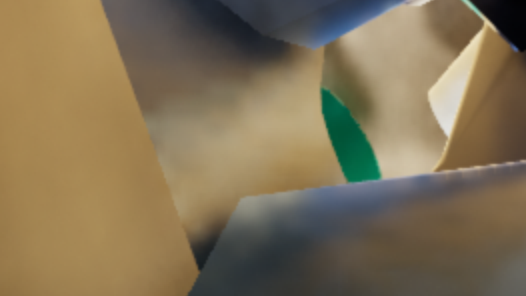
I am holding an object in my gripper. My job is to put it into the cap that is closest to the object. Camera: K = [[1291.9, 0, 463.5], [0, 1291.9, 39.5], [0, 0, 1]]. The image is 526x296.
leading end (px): (448, 120)
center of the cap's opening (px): (343, 139)
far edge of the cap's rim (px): (360, 129)
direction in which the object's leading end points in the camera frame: [-0.83, 0.51, 0.22]
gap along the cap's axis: 11.4 mm
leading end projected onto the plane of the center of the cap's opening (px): (368, 169)
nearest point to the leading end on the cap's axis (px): (423, 88)
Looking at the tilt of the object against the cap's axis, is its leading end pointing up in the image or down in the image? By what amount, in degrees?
up, 1°
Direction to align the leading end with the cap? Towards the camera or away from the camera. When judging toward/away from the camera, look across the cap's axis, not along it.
towards
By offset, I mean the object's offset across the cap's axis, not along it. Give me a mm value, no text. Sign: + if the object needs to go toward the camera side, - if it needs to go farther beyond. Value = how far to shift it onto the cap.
1.8
